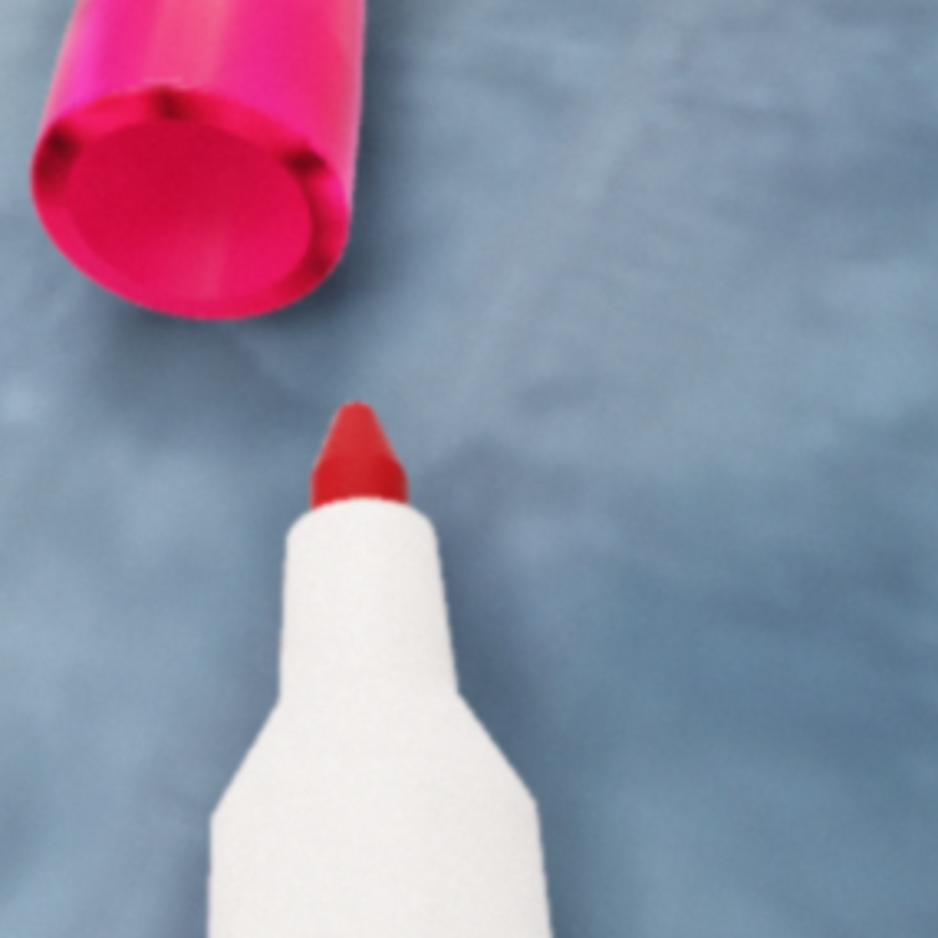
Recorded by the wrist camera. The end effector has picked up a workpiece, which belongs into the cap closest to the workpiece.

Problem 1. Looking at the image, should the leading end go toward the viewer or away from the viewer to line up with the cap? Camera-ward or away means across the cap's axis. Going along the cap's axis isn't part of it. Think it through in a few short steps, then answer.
Leading end at [355, 410], cap at [189, 216]
Gap along the axis ≈ 13.7 mm
Pushed straight in, it lands at [374, 195]
Its miss has a component of 50.4 px toward the viewer
Scale that way ≈ 14.03 px/mm
Offset = 50.4 / 14.03 = 3.6 mm
=> Away

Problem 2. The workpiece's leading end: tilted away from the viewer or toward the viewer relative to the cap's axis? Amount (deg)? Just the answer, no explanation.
2° away

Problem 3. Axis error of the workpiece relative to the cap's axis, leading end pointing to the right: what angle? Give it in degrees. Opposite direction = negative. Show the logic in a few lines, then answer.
Leading end at [355, 410]
20 mm back along its center line: [374, 823]
If it were straight, that would be at [318, 827]
The difference has a component of 53.5 px to the right
At about 25.89 px/mm, that's 53.5 / 25.89 = 2.1 mm
Its back end leans asin(2.1 / 20) = 6° that way, so its leading end points to the left
=> -6

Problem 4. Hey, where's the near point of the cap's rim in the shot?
[194, 121]

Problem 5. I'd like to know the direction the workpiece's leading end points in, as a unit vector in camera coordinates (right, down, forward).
[-0.04, -0.85, 0.52]

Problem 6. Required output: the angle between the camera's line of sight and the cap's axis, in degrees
46

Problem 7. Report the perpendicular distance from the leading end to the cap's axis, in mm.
9.9
